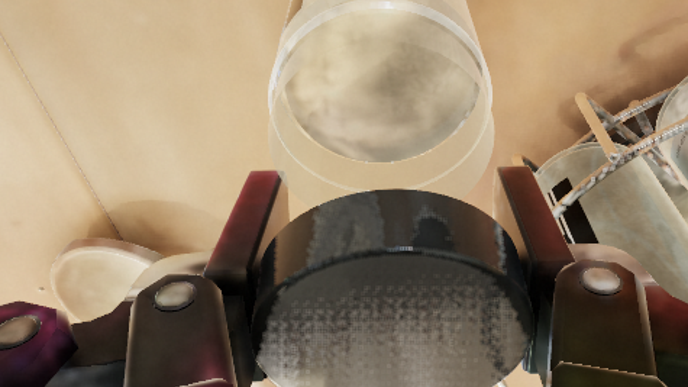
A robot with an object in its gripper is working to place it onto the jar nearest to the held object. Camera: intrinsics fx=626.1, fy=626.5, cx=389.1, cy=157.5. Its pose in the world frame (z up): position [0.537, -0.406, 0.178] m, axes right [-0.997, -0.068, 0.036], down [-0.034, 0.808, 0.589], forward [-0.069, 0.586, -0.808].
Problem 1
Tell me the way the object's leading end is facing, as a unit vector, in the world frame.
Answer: [0.02, -0.06, -1.00]

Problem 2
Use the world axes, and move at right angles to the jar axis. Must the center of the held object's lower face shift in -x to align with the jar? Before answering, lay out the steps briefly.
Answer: Move right ≈ -0.3 mm, along [-1.00, -0.10, 0.00]
Move away from the camera ≈ -18.4 mm, along [-0.10, 1.00, 0.00]
x: -0.3 × -1.0 + -18.4 × -0.1 = 2.1 mm
So: No

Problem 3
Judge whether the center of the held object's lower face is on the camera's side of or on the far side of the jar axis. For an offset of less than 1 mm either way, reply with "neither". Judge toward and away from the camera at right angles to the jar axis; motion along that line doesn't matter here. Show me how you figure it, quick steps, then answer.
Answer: Leading end at (390, 283), jar at (381, 144)
Gap along the axis ≈ 15.1 mm
Pushed straight on, it lands at (387, 223)
Its miss has a component of 78.9 px away from the camera
Scale that way ≈ 4.29 px/mm
Offset = 78.9 / 4.29 = 18.4 mm
So: Far side

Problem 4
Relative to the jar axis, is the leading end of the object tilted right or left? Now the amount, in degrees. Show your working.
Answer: Leading end at (390, 283)
10 mm back along its center line: (393, 333)
If it were straight, that would be at (392, 330)
The difference has a component of 0.5 px right
At about 6.3 px/mm, that's 0.5 / 6.3 = 0.1 mm
Its tail end leans asin(0.1 / 10) = 1° that way, so its leading end points left
So: 1 degree left

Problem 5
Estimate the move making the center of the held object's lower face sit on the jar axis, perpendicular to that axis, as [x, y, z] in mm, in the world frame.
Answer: [2.1, -18.3, 0.0]

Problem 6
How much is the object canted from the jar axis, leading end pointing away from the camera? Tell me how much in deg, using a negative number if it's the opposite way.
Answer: -4

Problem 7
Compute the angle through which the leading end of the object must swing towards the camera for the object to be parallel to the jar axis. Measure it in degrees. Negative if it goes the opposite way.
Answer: -4

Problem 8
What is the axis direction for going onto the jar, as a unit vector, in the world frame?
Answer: [0.00, 0.00, -1.00]

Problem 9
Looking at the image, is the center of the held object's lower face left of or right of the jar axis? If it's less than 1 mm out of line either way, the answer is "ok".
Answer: ok

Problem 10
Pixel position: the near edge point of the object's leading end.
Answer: (385, 187)

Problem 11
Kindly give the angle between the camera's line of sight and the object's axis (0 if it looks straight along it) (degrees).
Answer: 51

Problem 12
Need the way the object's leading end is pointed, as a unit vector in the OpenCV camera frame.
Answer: [-0.05, -0.64, 0.77]

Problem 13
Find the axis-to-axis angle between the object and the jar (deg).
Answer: 4
